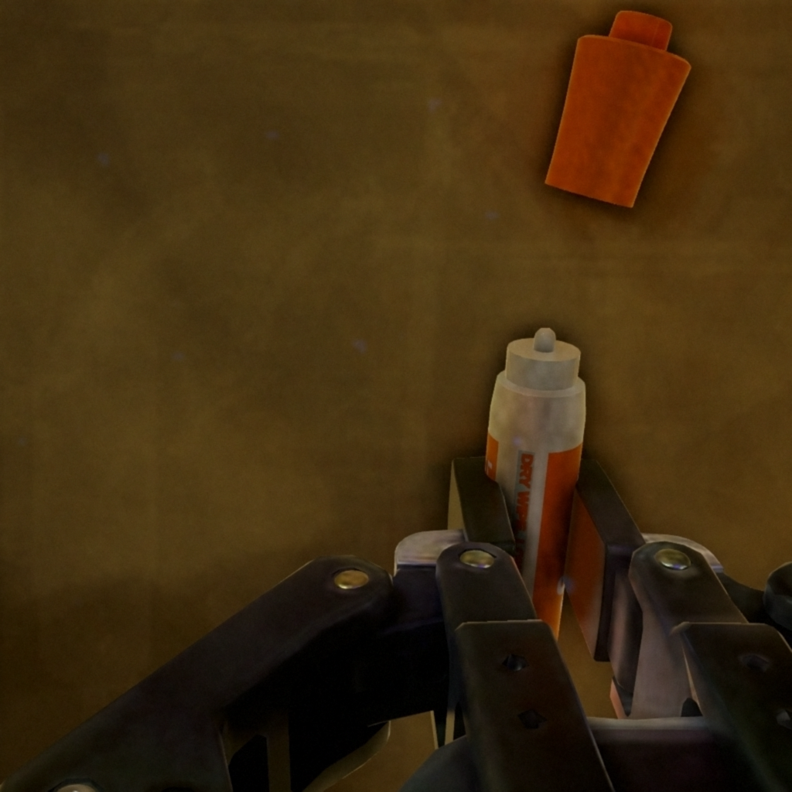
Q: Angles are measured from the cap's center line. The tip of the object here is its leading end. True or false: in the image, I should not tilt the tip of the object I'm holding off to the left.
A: True
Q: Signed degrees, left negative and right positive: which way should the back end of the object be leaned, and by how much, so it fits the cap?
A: -11°
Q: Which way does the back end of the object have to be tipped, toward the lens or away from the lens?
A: Toward the lens
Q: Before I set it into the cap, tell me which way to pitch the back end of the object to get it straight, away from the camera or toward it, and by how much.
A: Toward the camera by 6°
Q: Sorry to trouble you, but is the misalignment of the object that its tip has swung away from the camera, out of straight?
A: No
